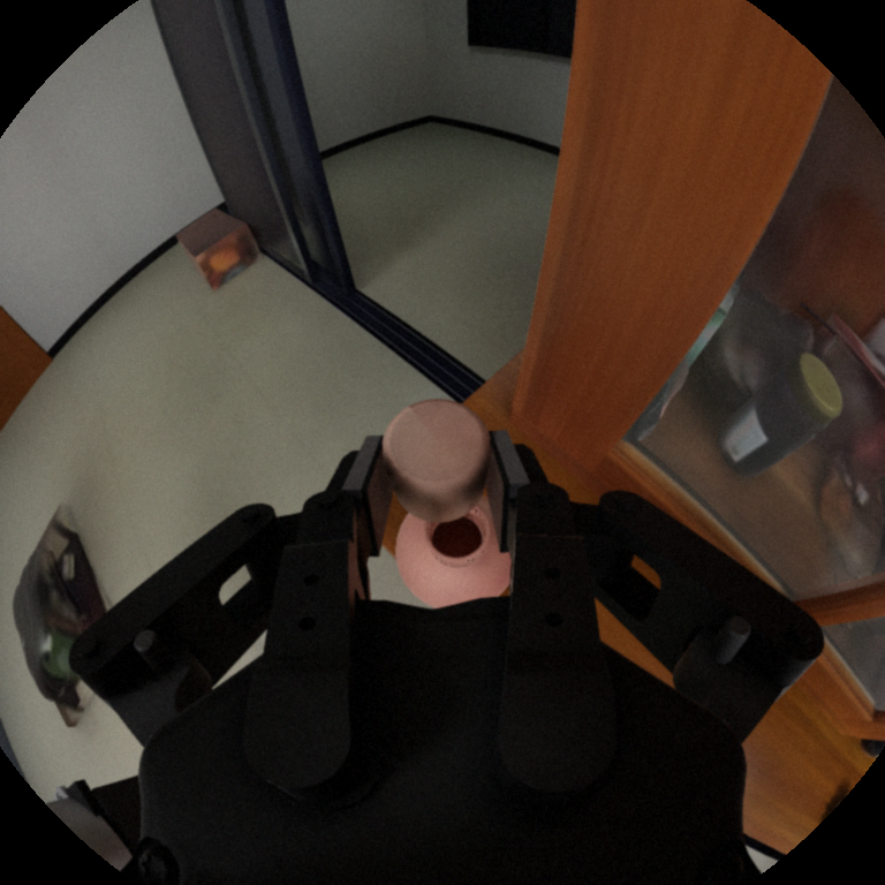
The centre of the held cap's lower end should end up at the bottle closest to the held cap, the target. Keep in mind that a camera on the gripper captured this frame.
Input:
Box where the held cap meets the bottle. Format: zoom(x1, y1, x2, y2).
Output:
zoom(320, 390, 520, 590)
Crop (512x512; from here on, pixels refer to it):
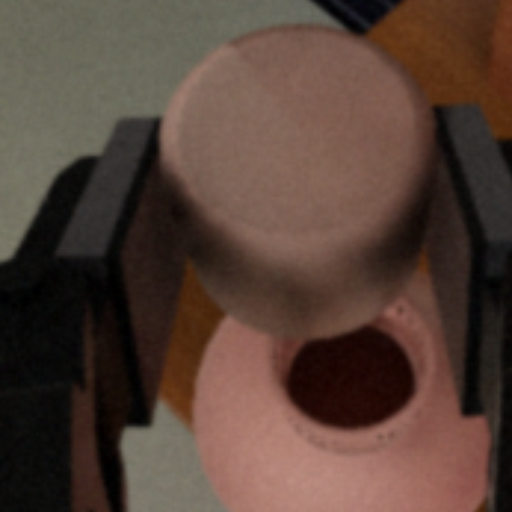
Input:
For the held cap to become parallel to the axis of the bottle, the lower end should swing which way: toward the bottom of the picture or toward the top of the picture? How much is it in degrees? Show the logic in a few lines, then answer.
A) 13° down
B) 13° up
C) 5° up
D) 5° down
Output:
Lower end at (305, 227)
20 mm back along its center line: (299, 158)
If it were straight, that would be at (297, 171)
The difference has a component of 13.1 px toward the top of the picture
At about 7.41 px/mm, that's 13.1 / 7.41 = 1.8 mm
Its top leans asin(1.8 / 20) = 5° that way, so its lower end points toward the bottom of the picture
So: C
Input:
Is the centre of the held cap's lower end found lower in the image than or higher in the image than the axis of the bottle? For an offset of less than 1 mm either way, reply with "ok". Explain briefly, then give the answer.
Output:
Lower end at (305, 227), bottle at (350, 356)
Gap along the axis ≈ 36.3 mm
Pushed straight on, it lands at (315, 297)
Its miss has a component of 59.5 px toward the top of the picture
Scale that way ≈ 5.47 px/mm
Offset = 59.5 / 5.47 = 10.9 mm
So: higher
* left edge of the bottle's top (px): (264, 357)
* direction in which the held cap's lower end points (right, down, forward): [0.03, 0.51, 0.86]
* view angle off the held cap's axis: 25°
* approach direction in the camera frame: [0.04, 0.43, 0.90]
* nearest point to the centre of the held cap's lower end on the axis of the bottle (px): (349, 300)
